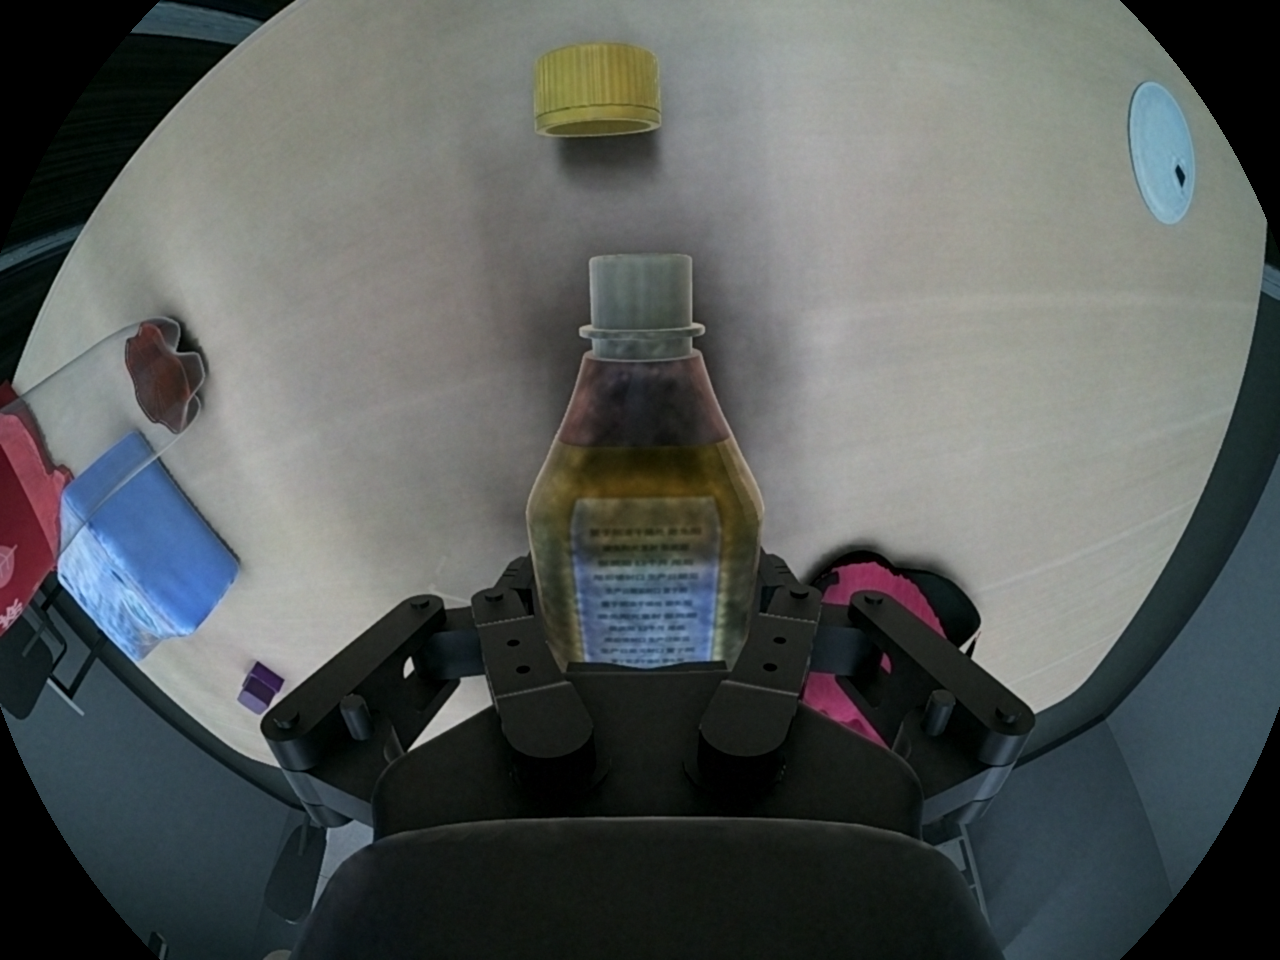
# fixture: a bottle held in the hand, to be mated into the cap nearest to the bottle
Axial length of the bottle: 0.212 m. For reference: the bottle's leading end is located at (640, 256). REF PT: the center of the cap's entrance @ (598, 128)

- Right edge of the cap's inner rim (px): (651, 126)
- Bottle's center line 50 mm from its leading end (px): (644, 442)
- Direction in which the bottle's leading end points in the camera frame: [-0.02, -0.91, -0.41]
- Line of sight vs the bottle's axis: 86.6°
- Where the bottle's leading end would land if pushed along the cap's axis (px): (636, 124)

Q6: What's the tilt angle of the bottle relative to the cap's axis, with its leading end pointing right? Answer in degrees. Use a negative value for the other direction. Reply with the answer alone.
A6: 0.7

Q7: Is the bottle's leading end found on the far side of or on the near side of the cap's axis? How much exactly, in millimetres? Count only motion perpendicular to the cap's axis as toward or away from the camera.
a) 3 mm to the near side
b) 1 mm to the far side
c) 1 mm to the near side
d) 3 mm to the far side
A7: a

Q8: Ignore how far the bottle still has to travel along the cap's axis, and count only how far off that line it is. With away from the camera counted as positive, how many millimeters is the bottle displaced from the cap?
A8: -3 mm

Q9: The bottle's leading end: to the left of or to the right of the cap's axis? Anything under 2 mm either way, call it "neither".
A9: Right

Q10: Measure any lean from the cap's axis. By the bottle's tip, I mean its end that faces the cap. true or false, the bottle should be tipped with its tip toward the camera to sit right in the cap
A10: true
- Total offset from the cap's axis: 10 mm
